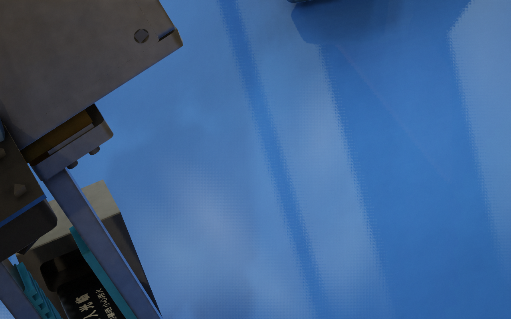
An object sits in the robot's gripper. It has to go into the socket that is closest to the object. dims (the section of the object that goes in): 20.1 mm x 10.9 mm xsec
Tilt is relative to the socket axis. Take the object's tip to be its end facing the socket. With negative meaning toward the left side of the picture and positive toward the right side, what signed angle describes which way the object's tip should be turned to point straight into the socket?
+1.9°
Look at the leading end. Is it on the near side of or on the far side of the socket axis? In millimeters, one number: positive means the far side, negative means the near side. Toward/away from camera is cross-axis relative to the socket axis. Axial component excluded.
+7.2
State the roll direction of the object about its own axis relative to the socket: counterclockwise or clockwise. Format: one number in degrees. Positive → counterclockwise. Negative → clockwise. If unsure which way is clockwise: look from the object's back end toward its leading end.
-0.3
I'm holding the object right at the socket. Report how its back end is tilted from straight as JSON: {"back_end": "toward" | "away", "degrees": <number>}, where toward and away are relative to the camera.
{"back_end": "away", "degrees": 12.1}
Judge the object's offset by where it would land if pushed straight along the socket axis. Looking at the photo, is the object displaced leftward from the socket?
No
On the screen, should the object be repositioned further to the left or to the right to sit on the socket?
It should be repositioned further to the left.
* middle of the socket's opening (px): (71, 268)
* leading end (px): (85, 286)
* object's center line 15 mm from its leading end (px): (96, 308)
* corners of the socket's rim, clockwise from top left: (37, 265), (93, 242), (105, 271), (49, 294)
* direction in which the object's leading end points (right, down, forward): [-0.33, -0.45, 0.83]
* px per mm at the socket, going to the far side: 2.6
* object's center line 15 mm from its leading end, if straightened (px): (91, 302)
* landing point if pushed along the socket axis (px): (83, 283)
